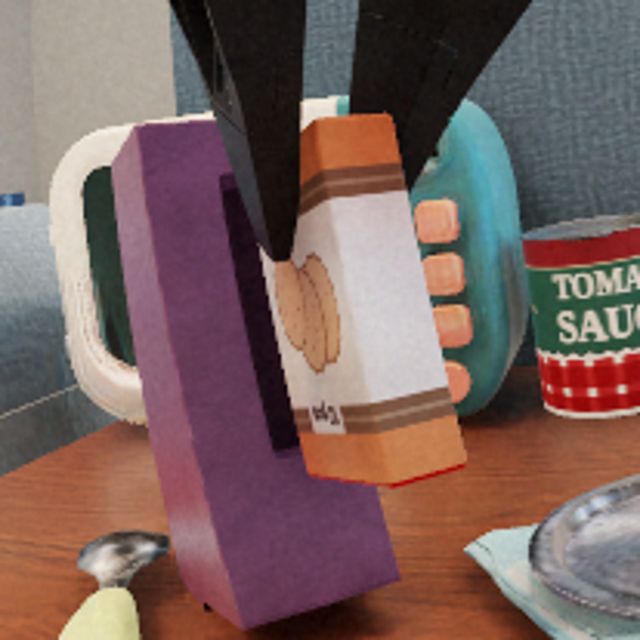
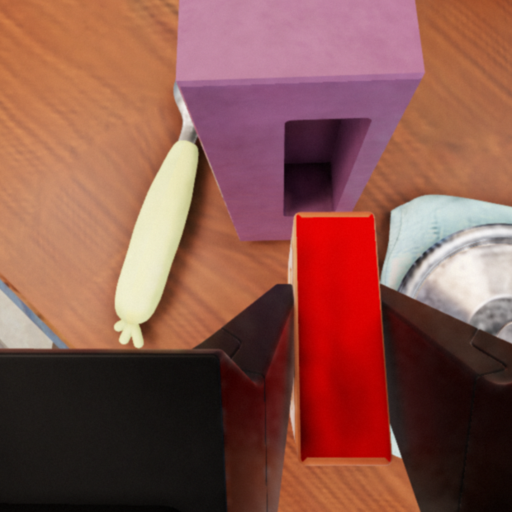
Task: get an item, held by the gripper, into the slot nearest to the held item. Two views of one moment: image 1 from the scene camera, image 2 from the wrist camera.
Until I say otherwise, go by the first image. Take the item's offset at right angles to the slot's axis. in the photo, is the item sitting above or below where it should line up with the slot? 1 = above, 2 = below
2
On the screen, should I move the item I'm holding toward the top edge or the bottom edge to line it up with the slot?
top
